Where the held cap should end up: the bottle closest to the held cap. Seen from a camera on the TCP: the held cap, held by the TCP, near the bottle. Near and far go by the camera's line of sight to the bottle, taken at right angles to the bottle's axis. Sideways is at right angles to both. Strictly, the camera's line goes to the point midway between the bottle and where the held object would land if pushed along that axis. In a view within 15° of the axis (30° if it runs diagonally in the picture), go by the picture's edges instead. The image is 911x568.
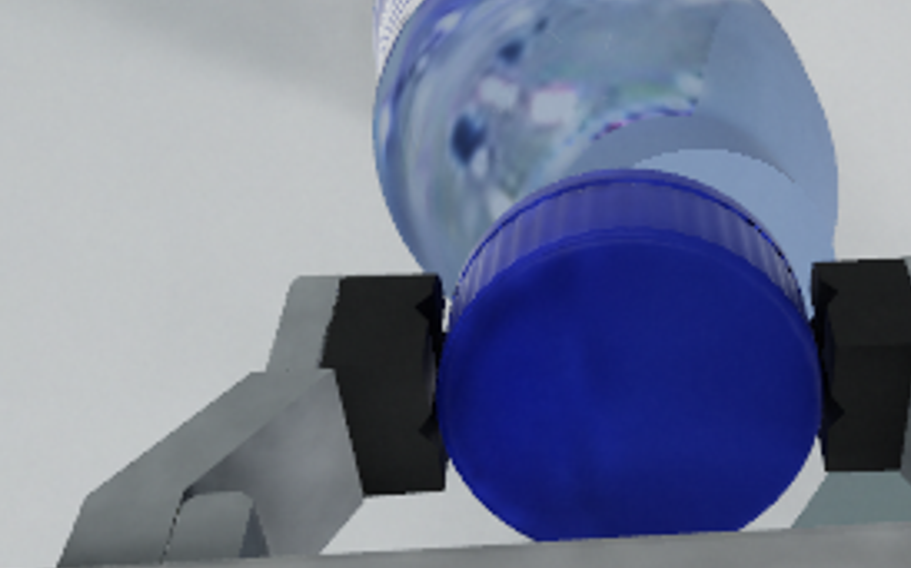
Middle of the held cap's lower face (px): [630, 334]
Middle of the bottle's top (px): [701, 287]
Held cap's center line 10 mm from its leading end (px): [633, 375]
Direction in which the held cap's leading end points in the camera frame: [-0.12, -0.45, 0.89]
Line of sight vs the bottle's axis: 24°
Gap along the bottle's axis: 5.4 mm
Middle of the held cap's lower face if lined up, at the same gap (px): [712, 303]
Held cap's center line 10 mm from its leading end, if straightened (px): [647, 368]
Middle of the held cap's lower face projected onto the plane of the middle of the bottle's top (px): [622, 317]
